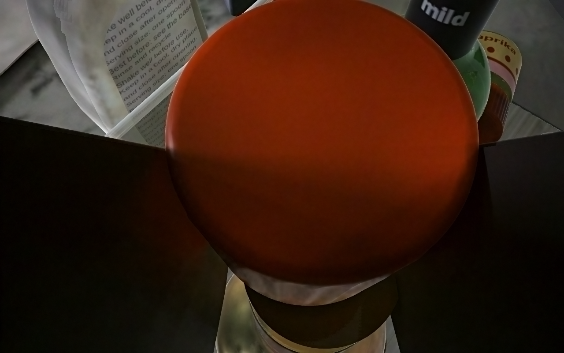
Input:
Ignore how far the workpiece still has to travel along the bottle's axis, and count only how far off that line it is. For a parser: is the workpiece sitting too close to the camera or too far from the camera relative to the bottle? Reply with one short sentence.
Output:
It is too far from the camera.
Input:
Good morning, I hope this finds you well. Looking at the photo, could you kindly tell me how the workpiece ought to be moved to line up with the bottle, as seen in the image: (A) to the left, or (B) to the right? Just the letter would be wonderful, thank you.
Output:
B
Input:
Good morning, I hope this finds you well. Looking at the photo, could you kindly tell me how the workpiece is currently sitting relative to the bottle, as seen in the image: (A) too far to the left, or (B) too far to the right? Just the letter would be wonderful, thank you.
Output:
A
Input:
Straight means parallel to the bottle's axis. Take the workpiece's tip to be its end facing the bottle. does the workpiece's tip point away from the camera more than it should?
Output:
yes
